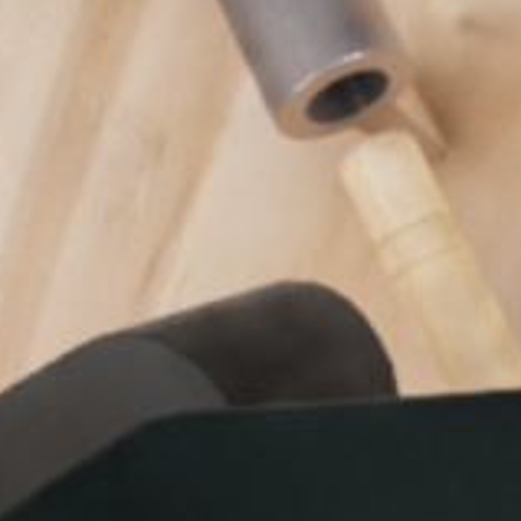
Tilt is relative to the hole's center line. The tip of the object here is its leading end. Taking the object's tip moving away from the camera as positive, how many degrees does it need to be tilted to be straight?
11°
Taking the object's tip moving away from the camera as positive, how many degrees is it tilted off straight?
-11°
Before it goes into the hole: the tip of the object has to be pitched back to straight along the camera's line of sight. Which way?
Away from the lens
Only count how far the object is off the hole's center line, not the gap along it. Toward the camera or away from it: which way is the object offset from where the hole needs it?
Away
